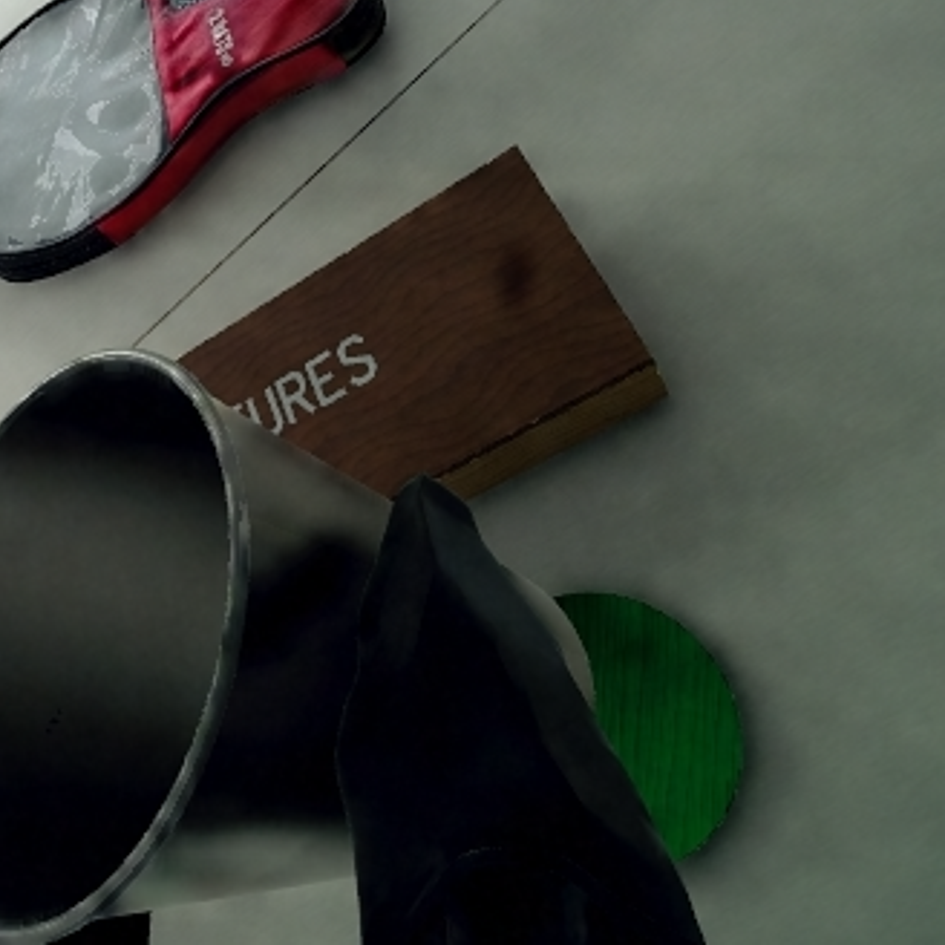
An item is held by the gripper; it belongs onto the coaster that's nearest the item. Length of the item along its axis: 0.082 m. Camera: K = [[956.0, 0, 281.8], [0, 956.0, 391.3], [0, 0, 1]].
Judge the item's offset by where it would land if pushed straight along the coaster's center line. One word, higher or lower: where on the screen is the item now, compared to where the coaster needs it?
lower

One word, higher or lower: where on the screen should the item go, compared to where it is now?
higher

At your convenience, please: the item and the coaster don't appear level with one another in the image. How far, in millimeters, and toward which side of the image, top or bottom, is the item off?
Toward the bottom, 4.1 mm

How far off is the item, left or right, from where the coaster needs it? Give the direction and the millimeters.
16.2 mm right

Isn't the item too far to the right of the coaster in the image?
Yes

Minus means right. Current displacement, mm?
-16.2 mm

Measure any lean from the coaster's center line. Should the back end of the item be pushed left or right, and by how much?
Right, 15°

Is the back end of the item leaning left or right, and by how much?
Left, 15°

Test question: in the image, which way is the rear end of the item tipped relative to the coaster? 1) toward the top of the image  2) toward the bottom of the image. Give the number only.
1

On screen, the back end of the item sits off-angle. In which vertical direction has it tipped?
Up
